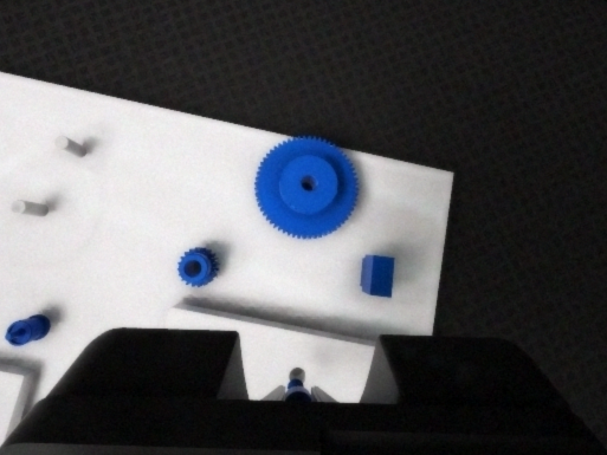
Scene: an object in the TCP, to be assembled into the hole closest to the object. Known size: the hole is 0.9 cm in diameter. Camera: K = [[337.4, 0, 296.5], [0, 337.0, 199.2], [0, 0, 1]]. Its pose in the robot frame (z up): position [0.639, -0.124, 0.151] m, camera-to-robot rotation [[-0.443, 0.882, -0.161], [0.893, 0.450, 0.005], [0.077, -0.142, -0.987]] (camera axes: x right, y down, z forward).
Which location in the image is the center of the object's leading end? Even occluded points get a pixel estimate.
(295, 387)
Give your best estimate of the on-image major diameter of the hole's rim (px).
18 px
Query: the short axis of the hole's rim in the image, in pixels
16 px
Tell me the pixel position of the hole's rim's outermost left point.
(289, 378)
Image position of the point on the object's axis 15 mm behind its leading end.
(297, 397)
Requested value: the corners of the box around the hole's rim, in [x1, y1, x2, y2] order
[289, 367, 306, 385]
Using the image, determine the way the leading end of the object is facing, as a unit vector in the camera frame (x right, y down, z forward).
[-0.05, 0.24, 0.97]
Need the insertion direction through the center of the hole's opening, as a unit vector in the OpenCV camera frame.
[-0.08, 0.14, 0.99]
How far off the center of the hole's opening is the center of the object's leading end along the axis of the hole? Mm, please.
19 mm
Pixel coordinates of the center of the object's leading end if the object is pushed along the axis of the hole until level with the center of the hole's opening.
(293, 373)
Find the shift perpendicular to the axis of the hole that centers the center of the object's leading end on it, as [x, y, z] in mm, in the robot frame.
[0.4, 3.0, 0.0]
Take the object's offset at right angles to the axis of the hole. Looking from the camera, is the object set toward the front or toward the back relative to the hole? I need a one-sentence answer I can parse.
It is set toward the front.
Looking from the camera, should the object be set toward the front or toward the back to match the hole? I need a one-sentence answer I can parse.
It should be set toward the back.
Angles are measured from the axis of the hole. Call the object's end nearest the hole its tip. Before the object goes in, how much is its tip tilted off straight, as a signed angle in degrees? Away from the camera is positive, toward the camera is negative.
+6°
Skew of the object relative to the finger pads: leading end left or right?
left
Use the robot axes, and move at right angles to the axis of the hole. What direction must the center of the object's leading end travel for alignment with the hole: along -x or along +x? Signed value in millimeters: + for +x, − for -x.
0
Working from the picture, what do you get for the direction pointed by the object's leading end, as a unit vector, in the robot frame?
[0.08, 0.07, -0.99]
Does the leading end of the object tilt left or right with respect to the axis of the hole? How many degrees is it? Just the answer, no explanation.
0 degrees
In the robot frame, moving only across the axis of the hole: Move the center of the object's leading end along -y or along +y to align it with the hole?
+y
